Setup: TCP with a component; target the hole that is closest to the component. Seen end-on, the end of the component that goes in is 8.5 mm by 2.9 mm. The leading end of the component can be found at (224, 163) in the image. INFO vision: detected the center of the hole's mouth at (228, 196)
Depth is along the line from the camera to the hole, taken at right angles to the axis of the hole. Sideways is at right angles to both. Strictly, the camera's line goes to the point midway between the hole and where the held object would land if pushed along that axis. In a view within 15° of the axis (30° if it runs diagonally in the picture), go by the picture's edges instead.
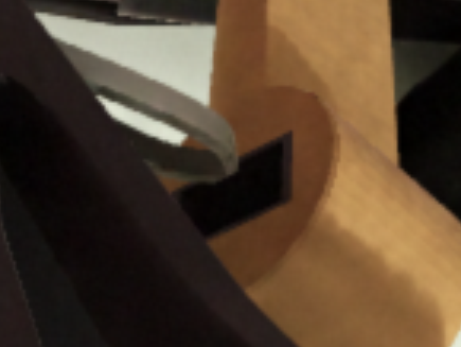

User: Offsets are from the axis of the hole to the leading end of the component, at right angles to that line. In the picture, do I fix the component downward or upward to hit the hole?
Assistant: Fix it downward in the picture.
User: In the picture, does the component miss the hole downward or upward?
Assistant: It misses upward in the picture.
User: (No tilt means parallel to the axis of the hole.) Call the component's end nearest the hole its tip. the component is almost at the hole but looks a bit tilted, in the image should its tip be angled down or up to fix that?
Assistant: its tip should be angled down.
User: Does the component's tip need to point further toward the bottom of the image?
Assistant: Yes
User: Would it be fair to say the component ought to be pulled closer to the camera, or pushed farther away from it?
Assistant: pushed
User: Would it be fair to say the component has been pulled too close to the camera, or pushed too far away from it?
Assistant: pulled
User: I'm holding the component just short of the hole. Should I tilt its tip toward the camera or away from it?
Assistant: Toward the camera.
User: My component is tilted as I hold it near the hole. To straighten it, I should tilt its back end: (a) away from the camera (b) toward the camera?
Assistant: a
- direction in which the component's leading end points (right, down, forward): [0.69, 0.31, 0.66]
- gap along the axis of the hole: 5 mm
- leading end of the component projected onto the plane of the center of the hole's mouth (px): (254, 188)
